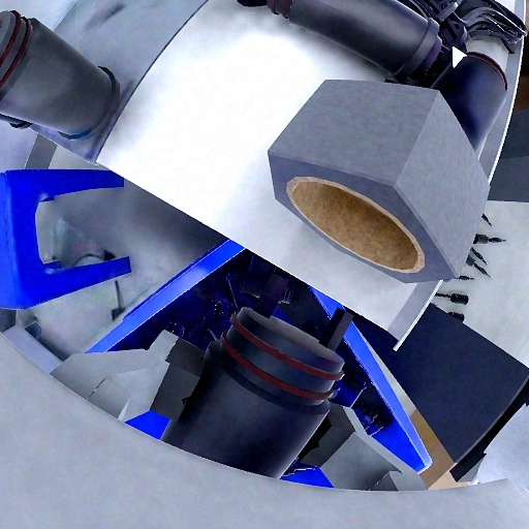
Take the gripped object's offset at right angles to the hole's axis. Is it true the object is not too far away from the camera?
No

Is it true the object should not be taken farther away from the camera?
Yes

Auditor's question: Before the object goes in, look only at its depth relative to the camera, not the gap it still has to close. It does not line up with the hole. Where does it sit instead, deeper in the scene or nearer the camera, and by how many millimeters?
Deeper in the scene, 8 mm

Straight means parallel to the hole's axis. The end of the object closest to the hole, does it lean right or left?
It leans left.

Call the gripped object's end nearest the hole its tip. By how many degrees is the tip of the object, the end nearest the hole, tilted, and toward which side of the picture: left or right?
6° to the left

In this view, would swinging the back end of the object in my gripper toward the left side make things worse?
No
